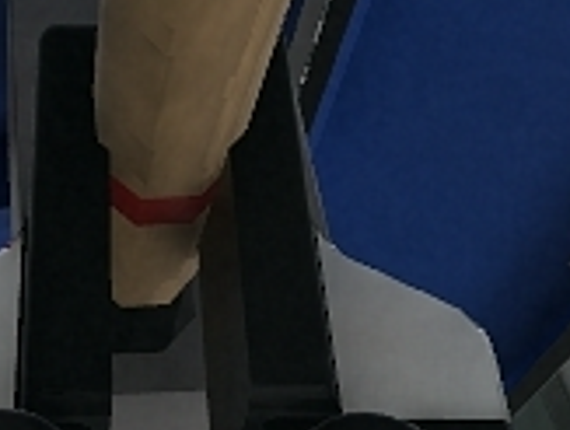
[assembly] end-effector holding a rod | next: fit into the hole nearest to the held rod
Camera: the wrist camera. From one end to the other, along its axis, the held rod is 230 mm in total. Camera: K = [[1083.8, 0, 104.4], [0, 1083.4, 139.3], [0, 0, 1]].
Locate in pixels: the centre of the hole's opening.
(130, 295)
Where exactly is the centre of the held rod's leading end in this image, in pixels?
(139, 255)
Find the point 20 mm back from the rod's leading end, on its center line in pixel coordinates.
(155, 177)
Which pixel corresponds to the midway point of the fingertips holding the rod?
(152, 90)
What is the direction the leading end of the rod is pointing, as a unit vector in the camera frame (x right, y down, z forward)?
[-0.04, 0.46, 0.89]
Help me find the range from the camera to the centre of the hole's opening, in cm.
12.8 cm
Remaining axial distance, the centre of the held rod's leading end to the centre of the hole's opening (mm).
9.6 mm
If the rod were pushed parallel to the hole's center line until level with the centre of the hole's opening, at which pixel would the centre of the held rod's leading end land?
(131, 296)
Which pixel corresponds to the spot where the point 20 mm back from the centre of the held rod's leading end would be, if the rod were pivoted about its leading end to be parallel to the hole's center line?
(159, 148)
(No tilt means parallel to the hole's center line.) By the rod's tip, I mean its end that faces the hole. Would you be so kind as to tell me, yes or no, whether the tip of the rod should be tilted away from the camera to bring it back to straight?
No
